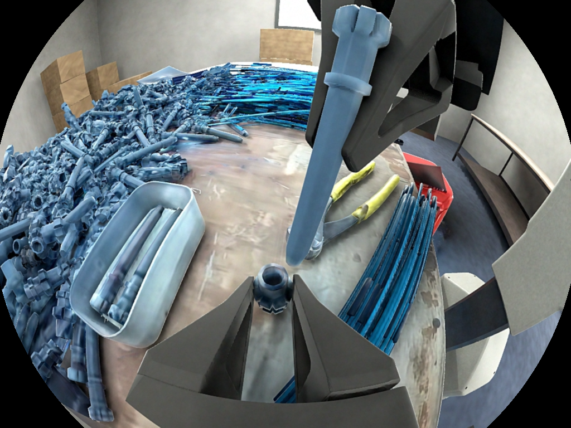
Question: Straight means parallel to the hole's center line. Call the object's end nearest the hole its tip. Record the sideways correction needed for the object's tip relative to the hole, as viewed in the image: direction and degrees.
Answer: Right, 7°

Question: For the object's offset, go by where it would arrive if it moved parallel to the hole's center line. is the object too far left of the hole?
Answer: no

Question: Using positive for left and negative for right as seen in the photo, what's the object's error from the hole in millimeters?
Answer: -8.6 mm

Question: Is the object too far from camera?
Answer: Yes

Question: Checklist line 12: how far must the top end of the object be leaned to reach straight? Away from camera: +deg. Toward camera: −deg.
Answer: -14°
